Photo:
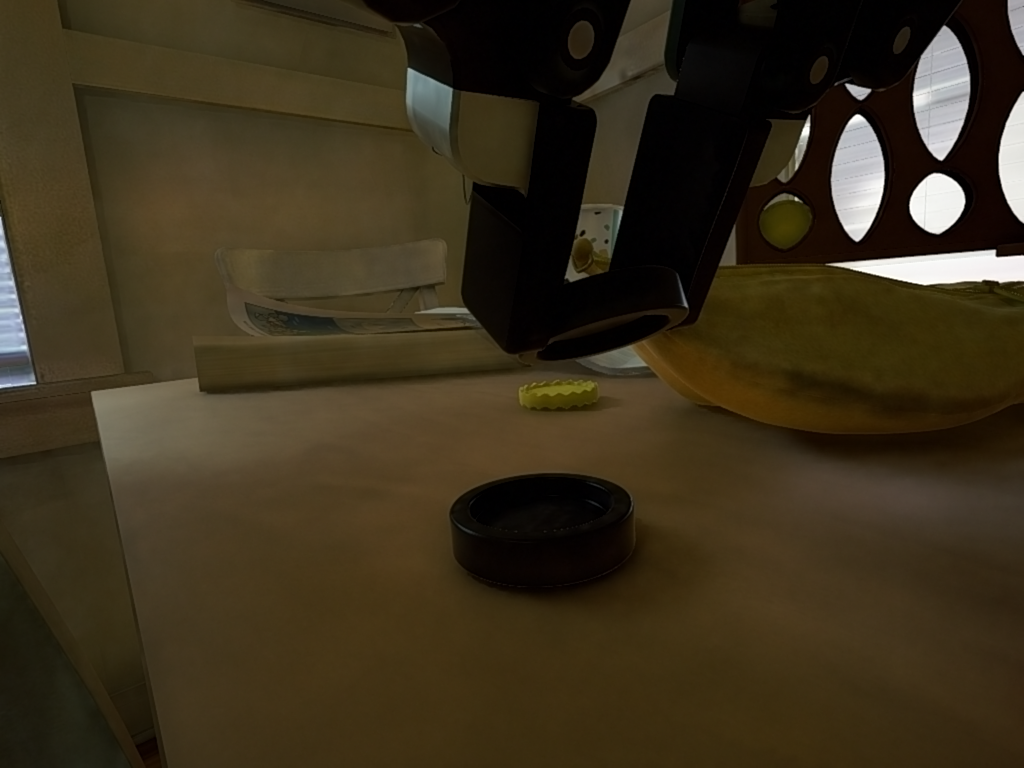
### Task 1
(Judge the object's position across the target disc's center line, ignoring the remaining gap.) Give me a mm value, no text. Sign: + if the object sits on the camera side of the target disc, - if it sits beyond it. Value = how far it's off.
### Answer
-10.8

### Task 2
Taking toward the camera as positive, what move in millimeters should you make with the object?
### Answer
10.8 mm

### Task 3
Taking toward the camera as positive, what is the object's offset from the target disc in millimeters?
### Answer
-10.8 mm

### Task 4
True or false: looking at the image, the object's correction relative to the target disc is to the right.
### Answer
False

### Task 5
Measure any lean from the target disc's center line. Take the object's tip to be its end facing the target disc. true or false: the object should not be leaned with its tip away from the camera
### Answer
false

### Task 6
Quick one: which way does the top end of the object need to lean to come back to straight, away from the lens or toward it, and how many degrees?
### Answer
Toward the lens, 17°

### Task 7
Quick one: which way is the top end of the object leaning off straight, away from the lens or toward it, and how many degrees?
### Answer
Away from the lens, 17°

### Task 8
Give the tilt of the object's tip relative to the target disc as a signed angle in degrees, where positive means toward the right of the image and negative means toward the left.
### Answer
+11°
